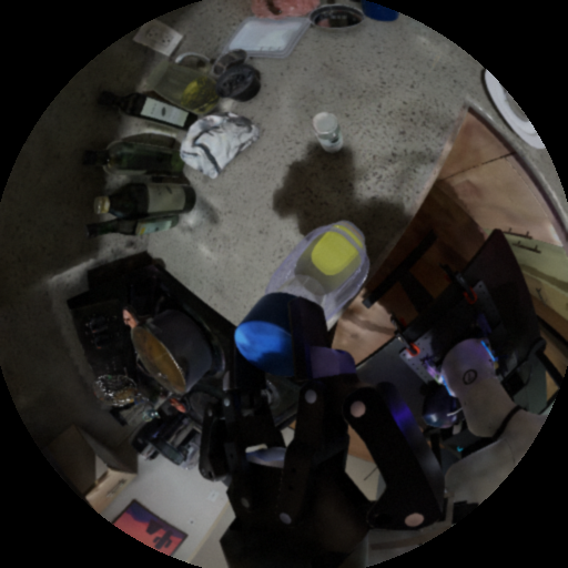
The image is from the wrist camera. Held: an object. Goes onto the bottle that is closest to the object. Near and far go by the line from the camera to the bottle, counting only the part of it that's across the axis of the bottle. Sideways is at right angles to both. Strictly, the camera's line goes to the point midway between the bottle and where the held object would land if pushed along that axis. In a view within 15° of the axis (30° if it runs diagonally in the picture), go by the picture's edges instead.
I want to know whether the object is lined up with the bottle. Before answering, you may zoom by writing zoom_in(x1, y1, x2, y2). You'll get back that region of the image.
zoom_in(220, 260, 350, 390)
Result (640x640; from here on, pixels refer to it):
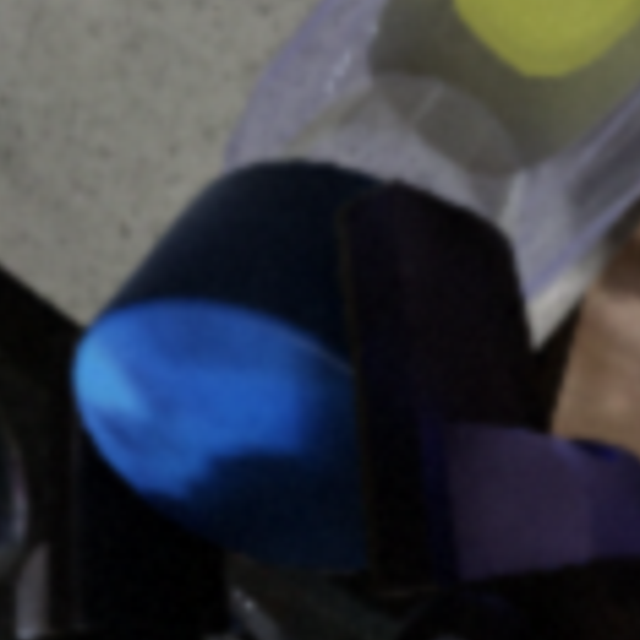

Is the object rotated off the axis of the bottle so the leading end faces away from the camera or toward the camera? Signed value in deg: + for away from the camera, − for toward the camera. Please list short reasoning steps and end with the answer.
If it were straight, the object would be seen about 35° from end-on
It's seen about 45° from end-on
Its rear end leans 45 - 35 = 10° away from the camera, so its leading end points toward the camera
Answer: -10

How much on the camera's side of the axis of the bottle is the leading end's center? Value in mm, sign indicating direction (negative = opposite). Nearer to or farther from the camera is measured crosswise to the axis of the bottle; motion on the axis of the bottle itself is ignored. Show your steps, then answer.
Leading end at (333, 299), bottle at (368, 244)
Gap along the axis ≈ 19.0 mm
Pushed straight on, it lands at (378, 234)
Its miss has a component of 14.7 px toward the camera
Scale that way ≈ 6.17 px/mm
Offset = 14.7 / 6.17 = 2.4 mm
Answer: 2.4
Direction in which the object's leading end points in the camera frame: [0.35, -0.49, 0.80]
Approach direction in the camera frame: [0.34, -0.32, 0.88]
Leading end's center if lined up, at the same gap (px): (322, 310)
